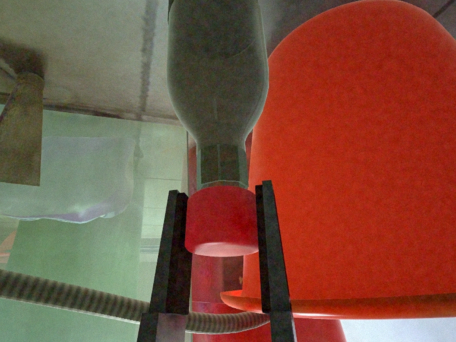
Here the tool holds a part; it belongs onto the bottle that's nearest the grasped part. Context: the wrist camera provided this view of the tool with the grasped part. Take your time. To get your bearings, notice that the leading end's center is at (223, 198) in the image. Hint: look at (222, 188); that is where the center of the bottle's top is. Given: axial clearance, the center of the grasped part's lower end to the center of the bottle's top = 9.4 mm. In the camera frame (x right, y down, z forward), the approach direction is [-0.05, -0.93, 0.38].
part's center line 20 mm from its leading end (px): (223, 244)
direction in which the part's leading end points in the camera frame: [-0.01, -0.89, 0.45]
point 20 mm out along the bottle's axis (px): (224, 228)
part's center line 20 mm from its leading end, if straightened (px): (225, 244)
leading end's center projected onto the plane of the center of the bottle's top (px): (222, 178)
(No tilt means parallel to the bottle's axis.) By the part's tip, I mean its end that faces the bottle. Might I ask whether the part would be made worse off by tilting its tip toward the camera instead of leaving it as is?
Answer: No
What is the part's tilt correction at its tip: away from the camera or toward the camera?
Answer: The tip needs 5° toward the camera.
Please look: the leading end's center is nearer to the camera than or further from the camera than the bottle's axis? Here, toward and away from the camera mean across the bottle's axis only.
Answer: nearer
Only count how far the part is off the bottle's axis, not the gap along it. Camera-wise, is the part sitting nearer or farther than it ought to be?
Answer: nearer
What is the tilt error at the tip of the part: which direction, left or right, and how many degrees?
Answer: Right, 2°
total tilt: 5 degrees
